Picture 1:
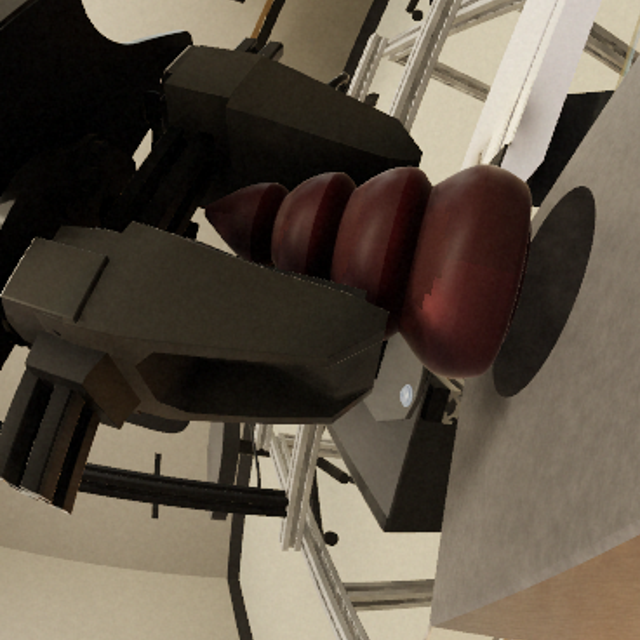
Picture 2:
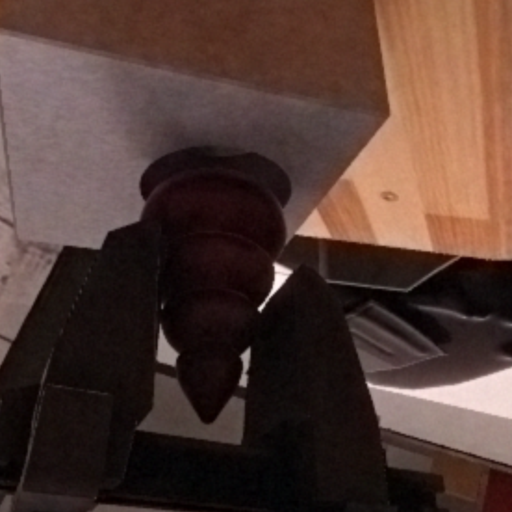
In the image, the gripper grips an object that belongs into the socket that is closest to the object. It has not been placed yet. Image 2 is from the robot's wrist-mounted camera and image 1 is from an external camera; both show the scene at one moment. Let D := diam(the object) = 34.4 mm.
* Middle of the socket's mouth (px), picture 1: (538, 289)
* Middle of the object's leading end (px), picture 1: (512, 281)
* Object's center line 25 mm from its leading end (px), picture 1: (360, 246)
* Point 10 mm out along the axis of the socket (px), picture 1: (482, 267)
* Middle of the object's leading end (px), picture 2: (214, 208)
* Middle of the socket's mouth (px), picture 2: (216, 192)
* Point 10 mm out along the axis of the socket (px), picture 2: (215, 228)
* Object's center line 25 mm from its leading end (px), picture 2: (211, 297)
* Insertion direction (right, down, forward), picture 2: [-0.01, -0.90, 0.43]
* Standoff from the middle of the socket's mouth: 4.6 mm
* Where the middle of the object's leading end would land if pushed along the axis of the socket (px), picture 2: (214, 192)
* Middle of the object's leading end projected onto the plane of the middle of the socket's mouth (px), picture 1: (537, 291)
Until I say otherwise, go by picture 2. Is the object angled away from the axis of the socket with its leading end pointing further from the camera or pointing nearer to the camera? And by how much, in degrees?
9° further
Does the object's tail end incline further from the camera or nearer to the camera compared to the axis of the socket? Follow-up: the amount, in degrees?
9° nearer
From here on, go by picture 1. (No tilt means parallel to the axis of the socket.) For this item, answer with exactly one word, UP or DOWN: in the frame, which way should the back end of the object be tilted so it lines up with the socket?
UP
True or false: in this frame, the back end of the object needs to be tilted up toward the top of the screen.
True
